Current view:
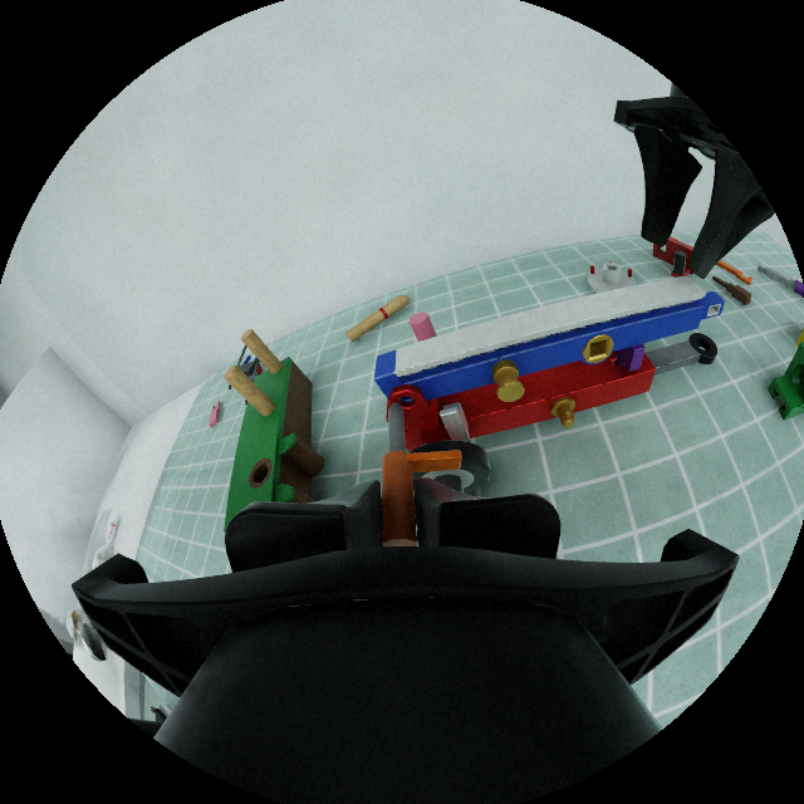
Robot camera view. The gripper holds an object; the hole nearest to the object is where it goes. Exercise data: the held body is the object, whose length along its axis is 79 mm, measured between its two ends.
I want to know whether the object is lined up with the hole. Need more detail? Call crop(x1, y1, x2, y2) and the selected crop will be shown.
crop(330, 370, 460, 500)
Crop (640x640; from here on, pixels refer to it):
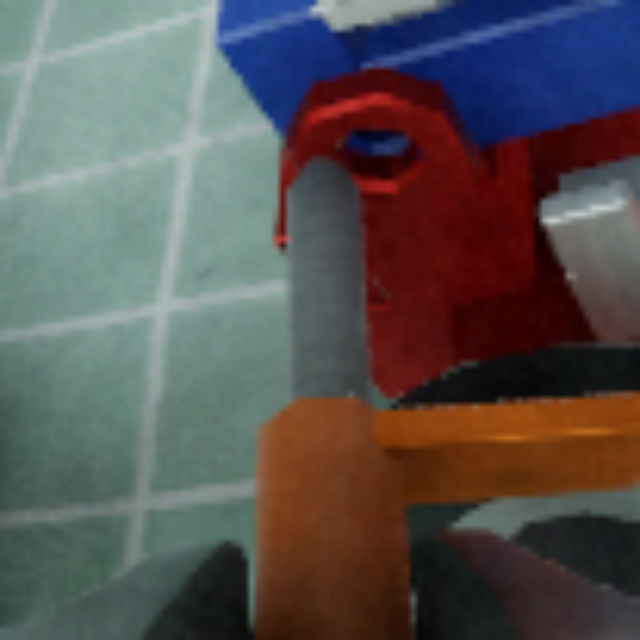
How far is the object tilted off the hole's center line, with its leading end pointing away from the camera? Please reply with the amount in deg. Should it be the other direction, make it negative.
8
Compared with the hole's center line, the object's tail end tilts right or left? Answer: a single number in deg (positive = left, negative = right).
-3
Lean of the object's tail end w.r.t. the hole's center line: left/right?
Right
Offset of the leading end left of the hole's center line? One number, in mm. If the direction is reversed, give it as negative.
5.9
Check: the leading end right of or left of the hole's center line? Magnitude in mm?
5.9 mm left
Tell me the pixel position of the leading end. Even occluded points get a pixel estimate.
(323, 171)
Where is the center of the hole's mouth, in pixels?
(376, 161)
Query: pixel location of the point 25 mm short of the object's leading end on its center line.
(327, 340)
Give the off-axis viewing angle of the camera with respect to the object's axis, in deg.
42
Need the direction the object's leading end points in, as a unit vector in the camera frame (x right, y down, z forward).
[-0.03, -0.66, 0.75]
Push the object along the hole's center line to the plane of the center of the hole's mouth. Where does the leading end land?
(324, 160)
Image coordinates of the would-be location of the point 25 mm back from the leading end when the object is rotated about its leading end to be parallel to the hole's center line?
(312, 361)
